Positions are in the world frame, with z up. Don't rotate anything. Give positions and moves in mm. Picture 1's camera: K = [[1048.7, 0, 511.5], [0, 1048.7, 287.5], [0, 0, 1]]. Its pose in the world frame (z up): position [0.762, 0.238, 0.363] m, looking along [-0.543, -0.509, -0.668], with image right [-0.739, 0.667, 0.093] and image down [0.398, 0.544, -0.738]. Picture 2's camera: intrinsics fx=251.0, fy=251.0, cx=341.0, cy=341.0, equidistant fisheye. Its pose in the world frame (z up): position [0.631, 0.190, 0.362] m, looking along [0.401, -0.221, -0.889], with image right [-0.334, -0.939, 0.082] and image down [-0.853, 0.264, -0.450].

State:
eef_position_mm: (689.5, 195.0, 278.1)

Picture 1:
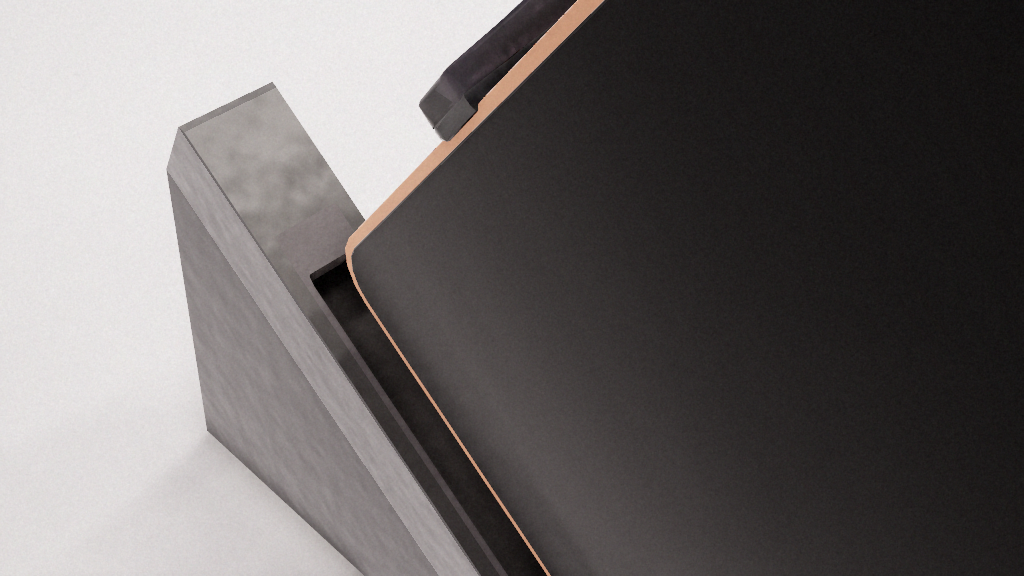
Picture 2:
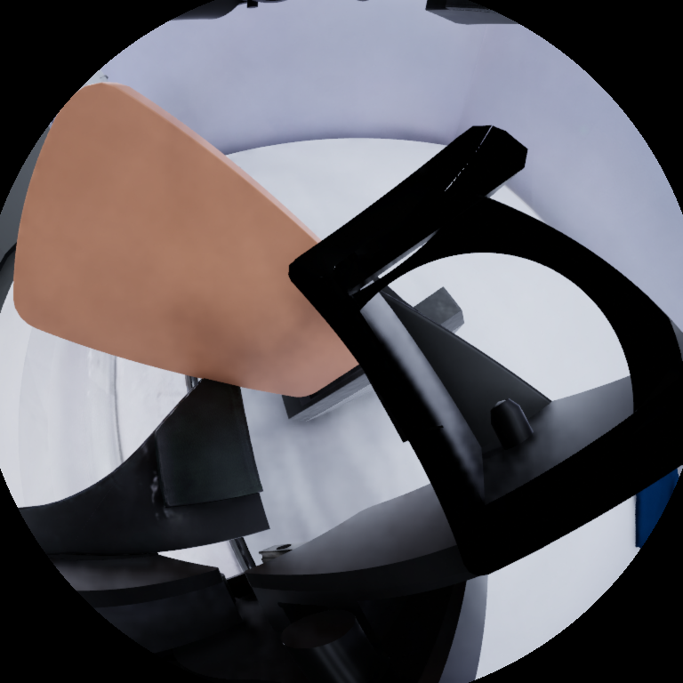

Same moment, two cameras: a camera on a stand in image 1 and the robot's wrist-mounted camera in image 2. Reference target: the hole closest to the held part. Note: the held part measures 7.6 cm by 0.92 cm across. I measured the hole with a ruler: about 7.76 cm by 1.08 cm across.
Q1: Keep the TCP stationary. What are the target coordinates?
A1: (689.5, 195.0, 278.1)
